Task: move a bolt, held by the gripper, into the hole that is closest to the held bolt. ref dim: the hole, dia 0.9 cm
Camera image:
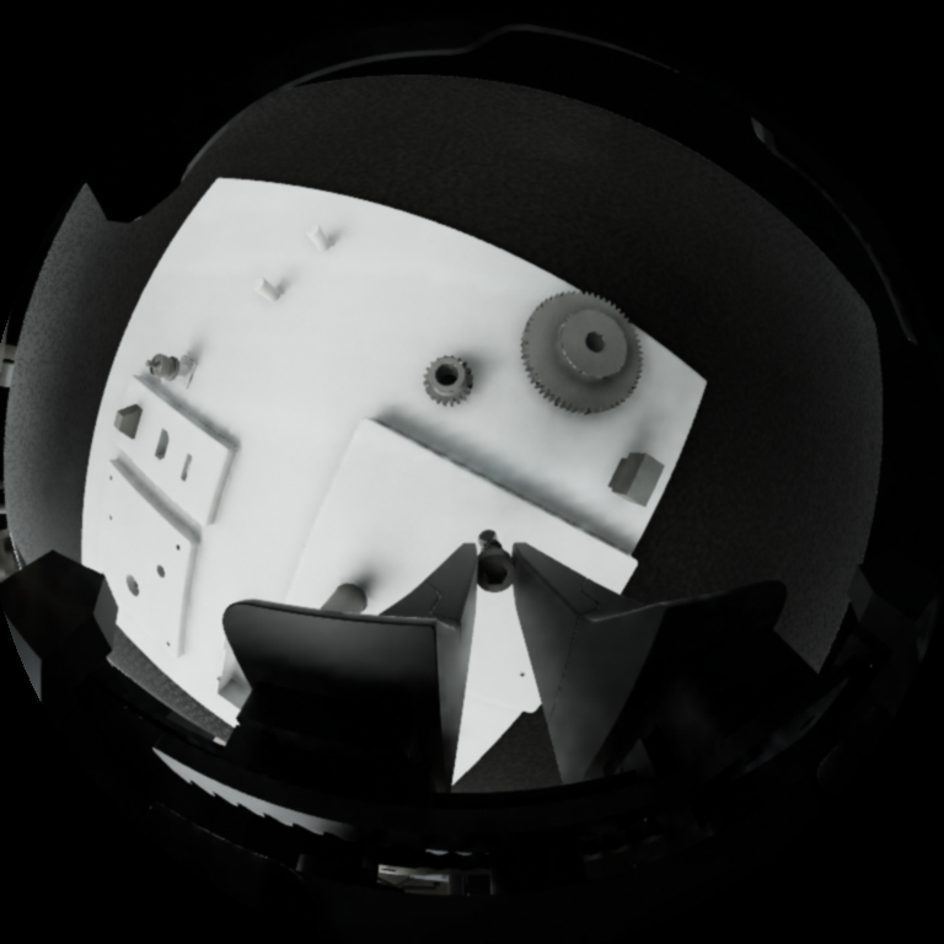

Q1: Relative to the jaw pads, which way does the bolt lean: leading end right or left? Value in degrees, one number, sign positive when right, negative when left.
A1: 3

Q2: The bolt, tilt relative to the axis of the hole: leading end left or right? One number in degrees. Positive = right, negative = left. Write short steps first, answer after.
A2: Leading end at (491, 549)
20 mm back along its center line: (494, 565)
If it were straight, that would be at (497, 566)
The difference has a component of 2.6 px left
At about 3.06 px/mm, that's 2.6 / 3.06 = 0.8 mm
Its tail end leans asin(0.8 / 20) = 2° that way, so its leading end points right
Final answer: 2

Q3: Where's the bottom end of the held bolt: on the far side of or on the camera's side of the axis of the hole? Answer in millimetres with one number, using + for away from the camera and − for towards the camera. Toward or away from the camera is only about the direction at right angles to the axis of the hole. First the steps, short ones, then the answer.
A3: Leading end at (491, 549), hole at (488, 539)
Gap along the axis ≈ 20.3 mm
Pushed straight in, it lands at (487, 535)
Its miss has a component of 4.0 px towards the camera
Scale that way ≈ 2.16 px/mm
Offset = 4.0 / 2.16 = 1.9 mm
Final answer: -1.9
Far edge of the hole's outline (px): (491, 548)
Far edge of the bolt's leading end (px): (494, 558)
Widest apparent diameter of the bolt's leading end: 21 px
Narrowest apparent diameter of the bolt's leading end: 20 px
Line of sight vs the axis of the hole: 16°
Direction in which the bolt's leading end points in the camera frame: [0.02, -0.05, 1.00]
